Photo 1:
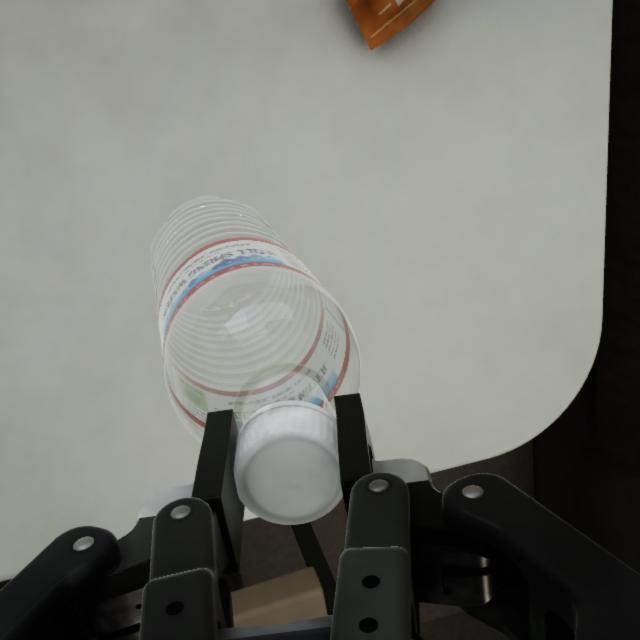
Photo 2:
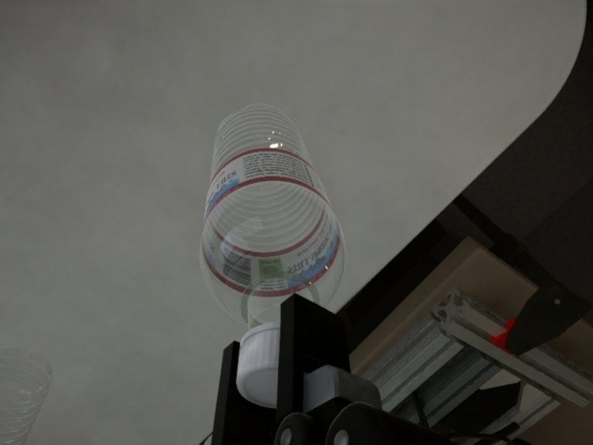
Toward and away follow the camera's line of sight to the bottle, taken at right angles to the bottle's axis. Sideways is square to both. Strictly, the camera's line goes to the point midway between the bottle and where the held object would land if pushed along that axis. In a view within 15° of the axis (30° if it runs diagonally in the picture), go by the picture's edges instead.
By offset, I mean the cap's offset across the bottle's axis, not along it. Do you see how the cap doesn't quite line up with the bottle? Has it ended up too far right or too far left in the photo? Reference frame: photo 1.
It's ended up too far left.
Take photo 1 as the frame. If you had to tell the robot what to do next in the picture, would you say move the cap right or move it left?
I'd say move it right.
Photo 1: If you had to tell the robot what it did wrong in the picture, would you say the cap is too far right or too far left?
I'd say it's too far left.
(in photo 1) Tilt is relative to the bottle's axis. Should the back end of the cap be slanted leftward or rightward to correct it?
It should be slanted rightward.
